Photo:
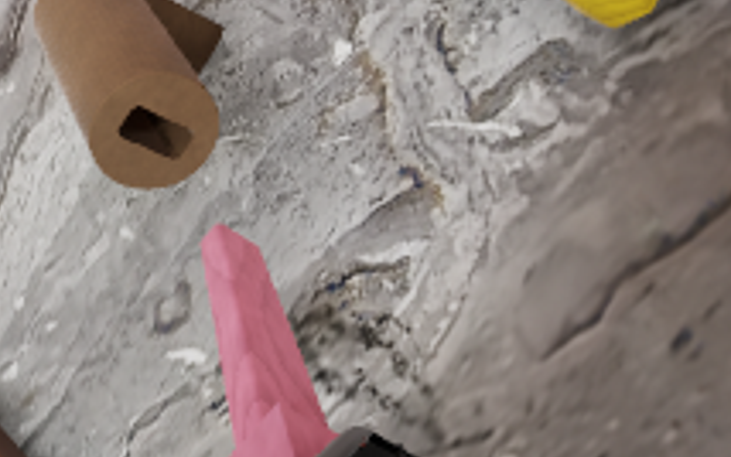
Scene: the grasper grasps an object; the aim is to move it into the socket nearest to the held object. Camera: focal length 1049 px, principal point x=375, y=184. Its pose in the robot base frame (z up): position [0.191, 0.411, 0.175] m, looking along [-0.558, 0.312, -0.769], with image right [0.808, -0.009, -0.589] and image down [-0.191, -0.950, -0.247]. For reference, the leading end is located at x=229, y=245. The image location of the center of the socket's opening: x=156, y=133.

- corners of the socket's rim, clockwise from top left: x=135, y=103, x=196, y=132, x=177, y=161, x=115, y=134
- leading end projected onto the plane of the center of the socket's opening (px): x=177, y=157
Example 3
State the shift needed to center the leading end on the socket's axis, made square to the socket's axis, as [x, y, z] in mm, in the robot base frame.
[1.0, 2.8, 6.6]
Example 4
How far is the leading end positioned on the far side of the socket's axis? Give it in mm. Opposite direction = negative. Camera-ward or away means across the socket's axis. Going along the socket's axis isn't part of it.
7.1
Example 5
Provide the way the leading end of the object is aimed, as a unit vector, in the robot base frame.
[-0.61, 0.68, -0.40]
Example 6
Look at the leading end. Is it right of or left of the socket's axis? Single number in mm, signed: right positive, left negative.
1.2
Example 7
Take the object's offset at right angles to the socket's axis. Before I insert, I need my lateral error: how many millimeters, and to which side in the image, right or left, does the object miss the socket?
1.2 mm, right
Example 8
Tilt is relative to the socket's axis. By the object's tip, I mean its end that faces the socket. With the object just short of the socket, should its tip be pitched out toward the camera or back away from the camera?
Out toward the camera
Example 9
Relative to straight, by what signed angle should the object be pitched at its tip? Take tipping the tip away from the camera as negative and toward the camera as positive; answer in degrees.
+10°
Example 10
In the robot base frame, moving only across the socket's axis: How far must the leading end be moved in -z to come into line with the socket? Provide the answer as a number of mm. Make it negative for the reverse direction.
-6.6
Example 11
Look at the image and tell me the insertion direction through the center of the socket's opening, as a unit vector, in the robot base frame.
[-0.67, 0.72, -0.20]
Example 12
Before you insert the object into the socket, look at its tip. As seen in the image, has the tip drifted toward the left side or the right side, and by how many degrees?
The right side, 7 degrees
